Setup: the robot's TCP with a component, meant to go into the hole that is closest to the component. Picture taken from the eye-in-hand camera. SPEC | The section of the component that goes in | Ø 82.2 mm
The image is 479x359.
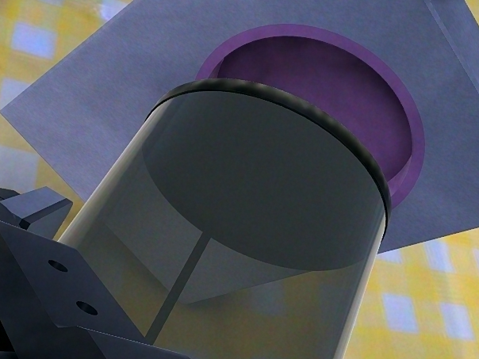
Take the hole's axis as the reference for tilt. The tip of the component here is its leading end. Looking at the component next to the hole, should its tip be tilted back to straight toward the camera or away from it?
Its tip should be tilted back away from the camera.
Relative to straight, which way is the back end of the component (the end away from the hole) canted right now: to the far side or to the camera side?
Far side
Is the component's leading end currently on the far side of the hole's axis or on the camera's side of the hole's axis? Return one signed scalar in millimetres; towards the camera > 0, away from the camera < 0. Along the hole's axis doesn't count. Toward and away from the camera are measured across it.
13.3
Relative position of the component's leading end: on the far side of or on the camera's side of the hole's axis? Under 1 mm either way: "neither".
camera's side
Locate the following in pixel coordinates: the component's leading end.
(262, 180)
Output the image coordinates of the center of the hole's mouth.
(300, 138)
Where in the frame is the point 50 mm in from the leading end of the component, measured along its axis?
(194, 314)
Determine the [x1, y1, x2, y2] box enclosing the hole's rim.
[200, 35, 412, 220]
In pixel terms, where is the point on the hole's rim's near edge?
(348, 51)
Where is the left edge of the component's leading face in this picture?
(148, 122)
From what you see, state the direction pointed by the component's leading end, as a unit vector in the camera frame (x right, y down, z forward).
[0.39, -0.73, 0.56]
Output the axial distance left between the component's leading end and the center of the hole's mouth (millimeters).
44.6 mm
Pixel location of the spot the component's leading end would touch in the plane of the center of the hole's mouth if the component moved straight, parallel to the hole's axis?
(303, 107)
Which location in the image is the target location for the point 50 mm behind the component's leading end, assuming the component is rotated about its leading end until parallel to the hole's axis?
(197, 297)
